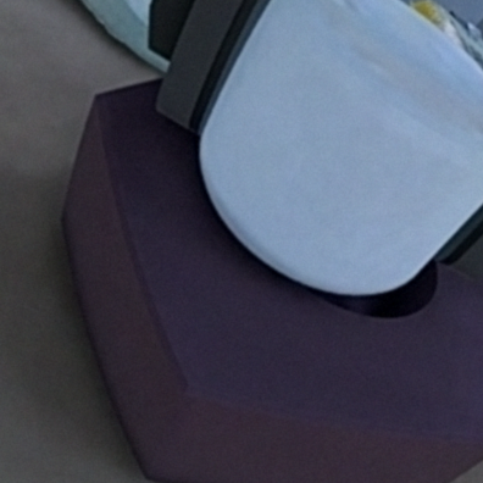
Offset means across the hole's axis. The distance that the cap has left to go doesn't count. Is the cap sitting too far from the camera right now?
No
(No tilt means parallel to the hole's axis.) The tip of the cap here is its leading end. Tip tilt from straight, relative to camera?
5° away from the camera.
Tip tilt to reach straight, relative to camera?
5° toward the camera.
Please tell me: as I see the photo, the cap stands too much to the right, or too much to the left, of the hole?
Too much to the left
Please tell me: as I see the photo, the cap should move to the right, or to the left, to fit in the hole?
To the right
